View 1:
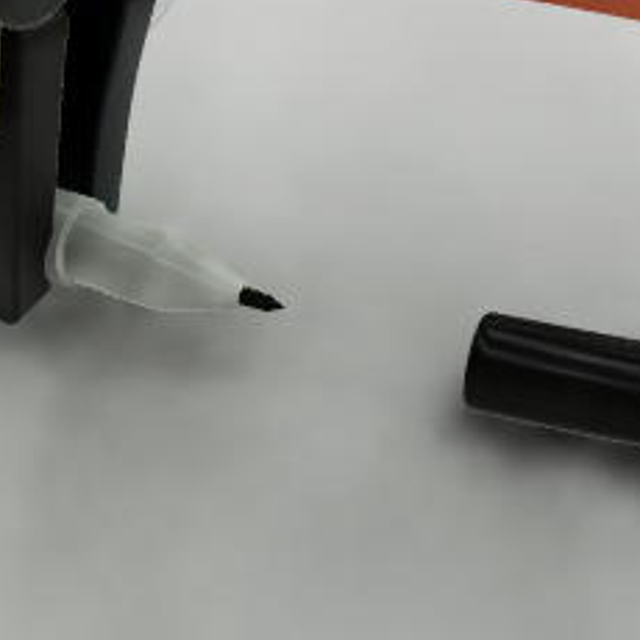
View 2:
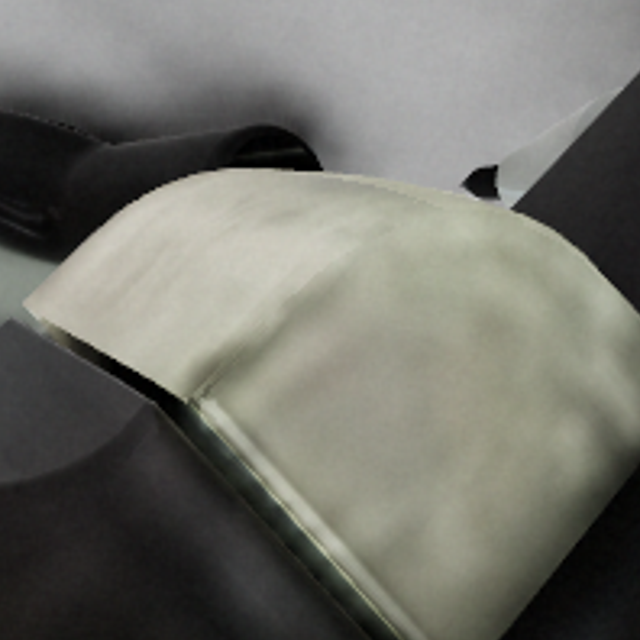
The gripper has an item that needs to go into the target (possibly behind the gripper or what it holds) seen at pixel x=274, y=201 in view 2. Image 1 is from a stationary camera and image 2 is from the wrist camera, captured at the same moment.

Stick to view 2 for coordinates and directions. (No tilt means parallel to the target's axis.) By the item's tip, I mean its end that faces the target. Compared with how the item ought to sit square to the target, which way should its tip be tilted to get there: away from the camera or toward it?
Toward it
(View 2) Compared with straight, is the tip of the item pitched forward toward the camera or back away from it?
The tip is pitched back away from the camera.
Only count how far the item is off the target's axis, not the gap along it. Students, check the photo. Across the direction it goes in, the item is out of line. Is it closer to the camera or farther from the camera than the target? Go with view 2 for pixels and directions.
Closer
